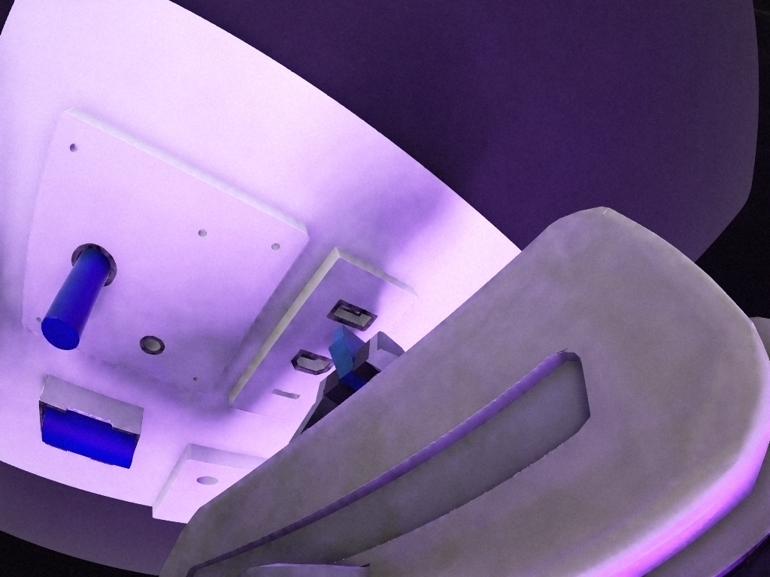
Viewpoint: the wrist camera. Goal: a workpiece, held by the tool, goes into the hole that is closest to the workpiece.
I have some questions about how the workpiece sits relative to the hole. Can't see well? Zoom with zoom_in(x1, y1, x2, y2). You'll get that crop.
zoom_in(300, 290, 430, 420)
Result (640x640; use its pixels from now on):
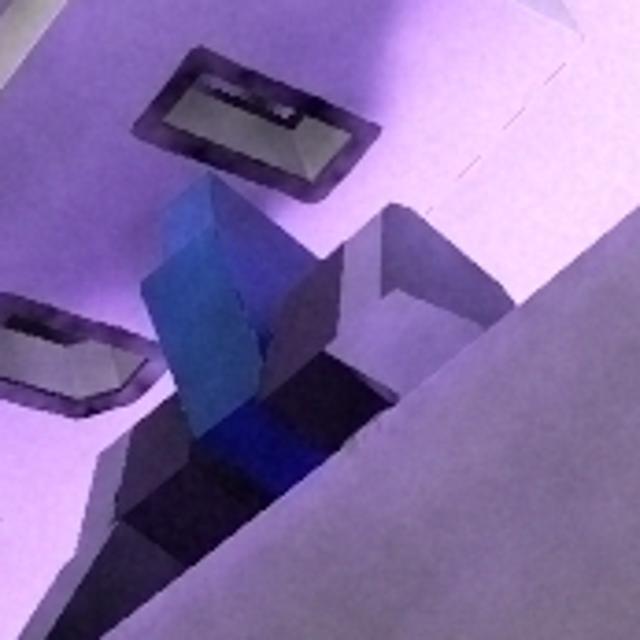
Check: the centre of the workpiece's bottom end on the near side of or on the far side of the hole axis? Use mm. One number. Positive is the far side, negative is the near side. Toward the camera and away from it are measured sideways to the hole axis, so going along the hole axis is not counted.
2.1
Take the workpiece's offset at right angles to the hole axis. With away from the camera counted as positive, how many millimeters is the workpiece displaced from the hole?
2.1 mm
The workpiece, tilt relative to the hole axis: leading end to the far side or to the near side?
far side
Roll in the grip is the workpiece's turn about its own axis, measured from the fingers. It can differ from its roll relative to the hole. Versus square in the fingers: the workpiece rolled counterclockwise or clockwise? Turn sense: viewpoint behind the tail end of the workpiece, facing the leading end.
clockwise
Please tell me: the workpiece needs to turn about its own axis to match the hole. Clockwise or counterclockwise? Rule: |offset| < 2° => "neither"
counterclockwise
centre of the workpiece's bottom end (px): (255, 246)
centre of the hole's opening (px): (260, 131)
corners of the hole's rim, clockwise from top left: (202, 70), (357, 136), (313, 186), (158, 124)
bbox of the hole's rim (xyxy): [158, 70, 357, 186]
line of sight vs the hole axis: 44°
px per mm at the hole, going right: 10.2
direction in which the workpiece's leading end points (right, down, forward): [-0.13, -0.48, 0.87]
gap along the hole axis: 12.4 mm
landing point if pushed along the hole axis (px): (227, 158)
